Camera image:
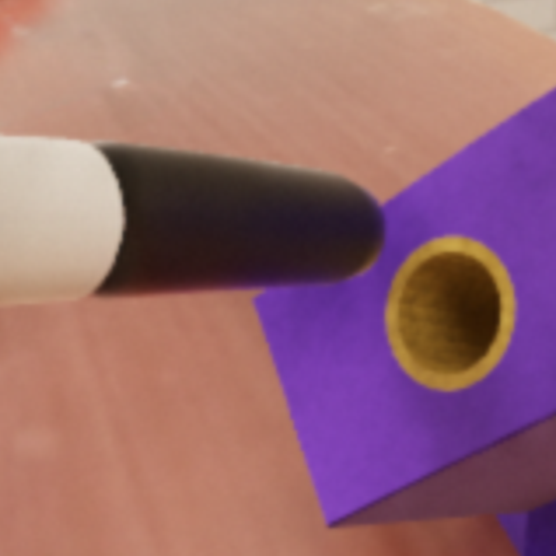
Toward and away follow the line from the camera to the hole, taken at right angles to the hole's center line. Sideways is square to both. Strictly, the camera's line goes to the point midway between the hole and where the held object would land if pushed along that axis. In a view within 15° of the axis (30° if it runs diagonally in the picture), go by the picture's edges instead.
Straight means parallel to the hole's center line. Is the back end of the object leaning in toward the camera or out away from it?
toward

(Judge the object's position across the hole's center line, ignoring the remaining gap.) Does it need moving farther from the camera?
No.

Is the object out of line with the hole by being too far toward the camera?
No

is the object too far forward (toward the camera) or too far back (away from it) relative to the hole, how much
too far back, 5.7 mm

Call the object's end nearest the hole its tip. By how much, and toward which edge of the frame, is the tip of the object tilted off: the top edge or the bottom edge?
6° toward the top edge

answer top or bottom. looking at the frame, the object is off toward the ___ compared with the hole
top

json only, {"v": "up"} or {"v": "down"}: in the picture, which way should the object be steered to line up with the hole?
{"v": "down"}
